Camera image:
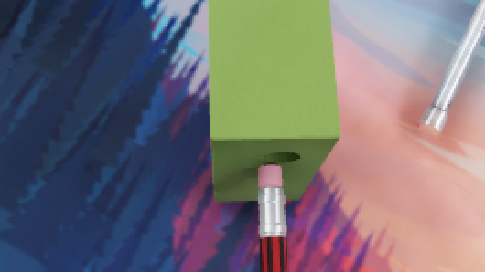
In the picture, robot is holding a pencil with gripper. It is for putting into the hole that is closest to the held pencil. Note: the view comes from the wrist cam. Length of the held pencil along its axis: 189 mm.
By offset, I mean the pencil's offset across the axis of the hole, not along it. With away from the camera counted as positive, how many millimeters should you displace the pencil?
-6 mm
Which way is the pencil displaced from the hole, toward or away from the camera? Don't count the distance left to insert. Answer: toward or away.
away
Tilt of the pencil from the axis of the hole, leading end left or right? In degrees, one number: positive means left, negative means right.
-0.2
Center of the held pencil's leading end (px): [269, 166]
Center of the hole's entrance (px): [280, 157]
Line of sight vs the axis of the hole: 72.7°
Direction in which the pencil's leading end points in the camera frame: [-0.04, -0.98, 0.20]
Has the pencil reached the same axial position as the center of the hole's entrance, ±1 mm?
Yes
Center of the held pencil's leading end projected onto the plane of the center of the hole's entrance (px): [269, 164]
